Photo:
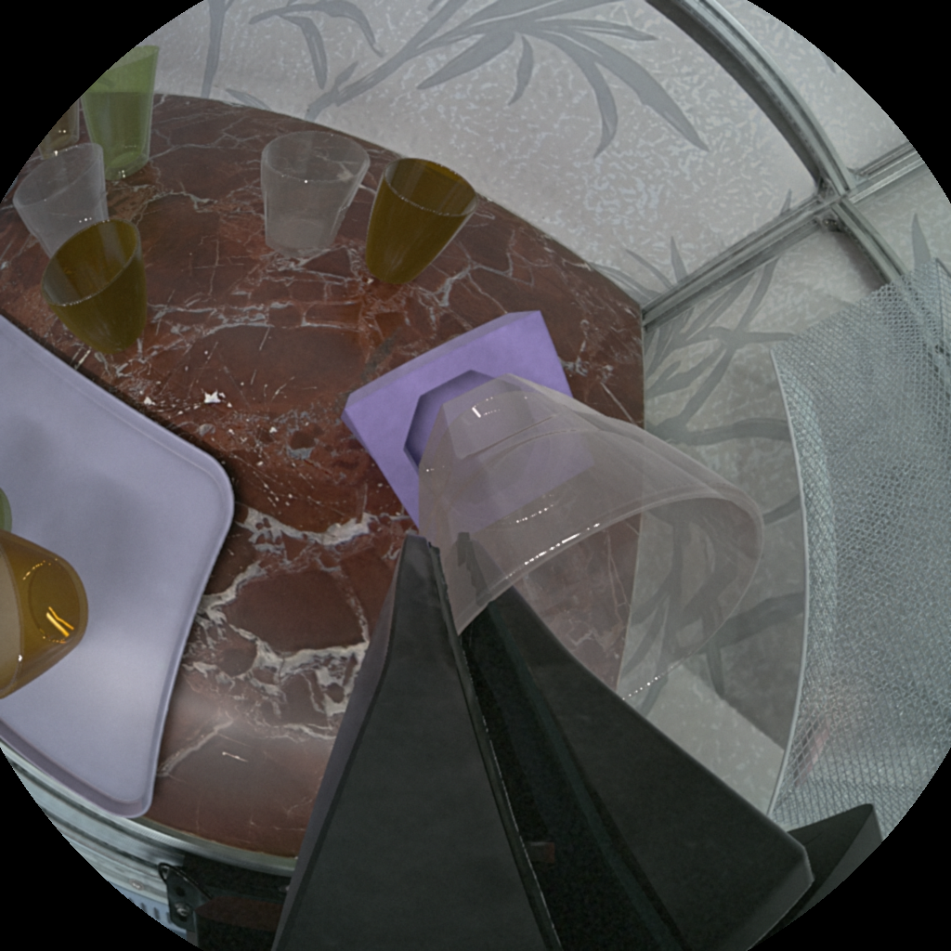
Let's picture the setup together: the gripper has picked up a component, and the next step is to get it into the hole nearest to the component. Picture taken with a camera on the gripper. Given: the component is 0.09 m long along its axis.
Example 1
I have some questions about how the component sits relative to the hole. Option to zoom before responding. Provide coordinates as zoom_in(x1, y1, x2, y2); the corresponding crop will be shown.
zoom_in(320, 320, 770, 770)
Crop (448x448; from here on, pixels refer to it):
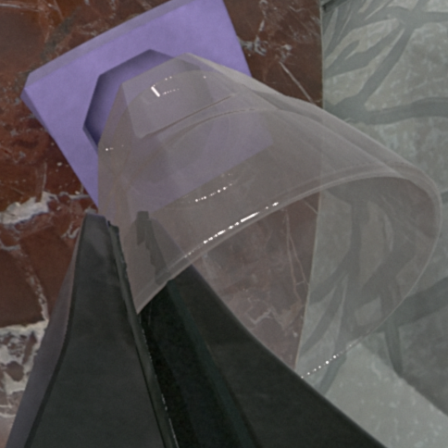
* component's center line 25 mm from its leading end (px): (204, 168)
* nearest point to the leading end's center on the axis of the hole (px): (188, 157)
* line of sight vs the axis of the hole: 22°
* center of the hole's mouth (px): (153, 119)
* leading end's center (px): (182, 133)
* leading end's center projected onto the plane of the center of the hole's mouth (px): (148, 100)
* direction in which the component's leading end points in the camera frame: [-0.23, -0.51, 0.83]
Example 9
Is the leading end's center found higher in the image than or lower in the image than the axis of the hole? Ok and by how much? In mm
11 mm higher
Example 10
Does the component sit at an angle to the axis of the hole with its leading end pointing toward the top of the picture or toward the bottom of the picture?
up
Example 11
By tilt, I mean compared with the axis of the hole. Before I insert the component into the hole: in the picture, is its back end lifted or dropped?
Dropped
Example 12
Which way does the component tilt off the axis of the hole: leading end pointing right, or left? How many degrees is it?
2° right
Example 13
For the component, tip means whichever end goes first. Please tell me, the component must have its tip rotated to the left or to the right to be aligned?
To the left.
